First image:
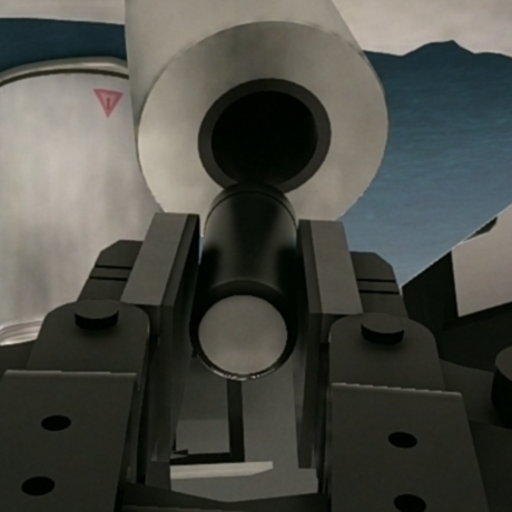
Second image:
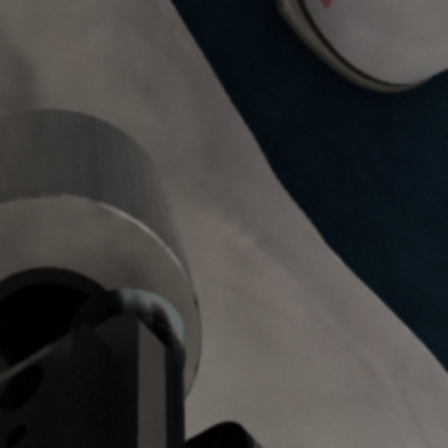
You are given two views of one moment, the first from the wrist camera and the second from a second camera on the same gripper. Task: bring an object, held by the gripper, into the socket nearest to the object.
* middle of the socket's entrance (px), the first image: (265, 140)
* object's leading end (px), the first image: (251, 223)
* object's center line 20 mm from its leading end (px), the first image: (248, 266)
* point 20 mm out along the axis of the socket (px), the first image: (284, 197)
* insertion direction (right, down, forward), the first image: [-0.15, -0.50, 0.85]
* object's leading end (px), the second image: (127, 332)
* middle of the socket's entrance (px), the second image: (48, 343)
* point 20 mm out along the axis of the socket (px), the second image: (46, 404)
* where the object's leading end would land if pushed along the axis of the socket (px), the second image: (124, 309)
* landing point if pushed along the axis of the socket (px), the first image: (244, 199)
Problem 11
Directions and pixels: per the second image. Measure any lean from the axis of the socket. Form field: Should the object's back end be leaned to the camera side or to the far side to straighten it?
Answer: The back end should be leaned 15.3° to the camera side.
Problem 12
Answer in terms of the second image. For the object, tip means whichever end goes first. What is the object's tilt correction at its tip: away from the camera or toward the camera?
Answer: The tip needs 15.3° away from the camera.
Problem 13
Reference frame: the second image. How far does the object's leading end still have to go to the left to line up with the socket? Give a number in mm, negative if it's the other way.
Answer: +11.4
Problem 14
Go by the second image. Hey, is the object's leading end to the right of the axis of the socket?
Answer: yes
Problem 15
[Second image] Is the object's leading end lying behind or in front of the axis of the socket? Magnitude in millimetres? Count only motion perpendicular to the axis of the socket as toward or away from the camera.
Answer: 4.9 mm in front
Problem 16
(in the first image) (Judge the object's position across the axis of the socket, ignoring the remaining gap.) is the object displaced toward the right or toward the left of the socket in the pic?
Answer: toward the left
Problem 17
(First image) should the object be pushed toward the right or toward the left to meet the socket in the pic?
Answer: toward the right
